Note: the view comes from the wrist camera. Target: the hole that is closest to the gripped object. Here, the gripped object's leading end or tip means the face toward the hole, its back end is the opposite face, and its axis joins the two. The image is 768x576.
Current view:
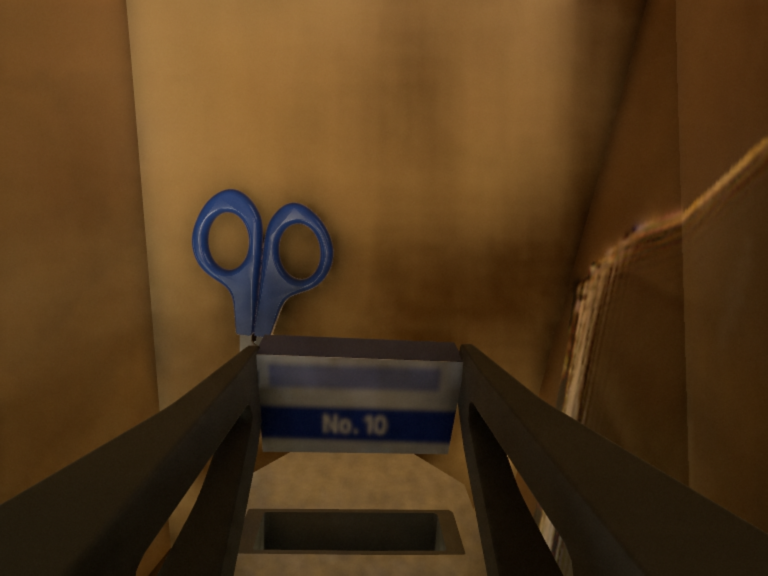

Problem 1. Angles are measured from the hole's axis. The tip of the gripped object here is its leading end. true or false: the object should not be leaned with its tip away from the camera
true
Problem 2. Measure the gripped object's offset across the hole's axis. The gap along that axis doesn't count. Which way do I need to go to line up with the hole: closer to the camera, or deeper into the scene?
Closer to the camera.
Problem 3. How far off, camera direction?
3.1 mm too far from the camera.
